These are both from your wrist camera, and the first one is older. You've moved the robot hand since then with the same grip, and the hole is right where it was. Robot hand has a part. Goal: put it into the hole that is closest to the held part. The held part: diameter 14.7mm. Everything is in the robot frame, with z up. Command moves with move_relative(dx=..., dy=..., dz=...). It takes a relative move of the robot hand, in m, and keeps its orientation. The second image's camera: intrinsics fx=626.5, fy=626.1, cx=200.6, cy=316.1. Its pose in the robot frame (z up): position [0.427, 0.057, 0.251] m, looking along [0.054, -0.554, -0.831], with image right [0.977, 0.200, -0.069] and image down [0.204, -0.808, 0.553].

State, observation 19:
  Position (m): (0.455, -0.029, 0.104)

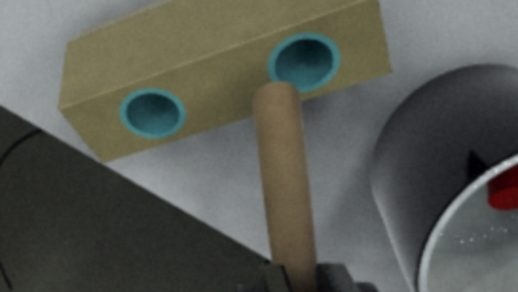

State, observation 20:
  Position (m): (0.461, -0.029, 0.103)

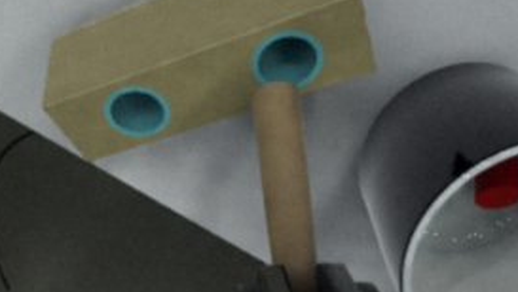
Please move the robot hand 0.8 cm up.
move_relative(dx=0.000, dy=0.000, dz=0.008)
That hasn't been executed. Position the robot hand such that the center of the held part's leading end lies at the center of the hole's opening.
move_relative(dx=0.002, dy=0.009, dz=-0.014)
